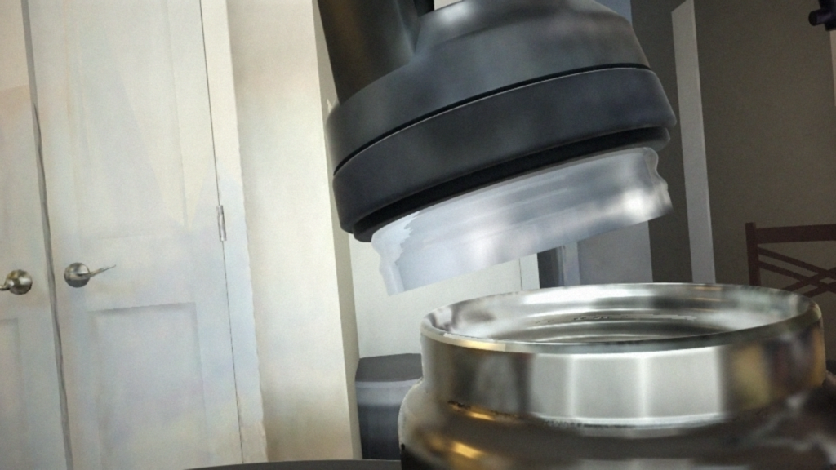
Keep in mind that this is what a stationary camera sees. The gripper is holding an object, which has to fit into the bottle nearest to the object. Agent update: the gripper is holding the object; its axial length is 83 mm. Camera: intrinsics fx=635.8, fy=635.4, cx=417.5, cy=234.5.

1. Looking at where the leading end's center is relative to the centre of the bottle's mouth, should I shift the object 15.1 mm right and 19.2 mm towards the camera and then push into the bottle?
No. Swing the object's rear end 12.6 degrees right and 2.8 degrees towards the camera, pivoting on its leading end. Then make that move, and push it straight in.

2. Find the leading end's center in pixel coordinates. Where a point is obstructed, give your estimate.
(526, 256)

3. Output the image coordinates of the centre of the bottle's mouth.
(601, 305)

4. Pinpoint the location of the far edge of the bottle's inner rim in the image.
(591, 285)

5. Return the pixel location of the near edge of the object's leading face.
(515, 261)

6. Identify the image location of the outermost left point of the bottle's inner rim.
(429, 314)

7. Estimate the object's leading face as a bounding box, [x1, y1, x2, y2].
[388, 212, 674, 297]

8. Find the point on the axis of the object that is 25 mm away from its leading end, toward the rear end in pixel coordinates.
(494, 155)

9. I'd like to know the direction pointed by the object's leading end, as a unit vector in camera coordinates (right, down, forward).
[0.29, 0.96, -0.07]

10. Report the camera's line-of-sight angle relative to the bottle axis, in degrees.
81.4

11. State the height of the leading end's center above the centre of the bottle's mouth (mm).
9.6

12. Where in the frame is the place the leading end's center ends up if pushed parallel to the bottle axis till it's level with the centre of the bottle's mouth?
(529, 297)
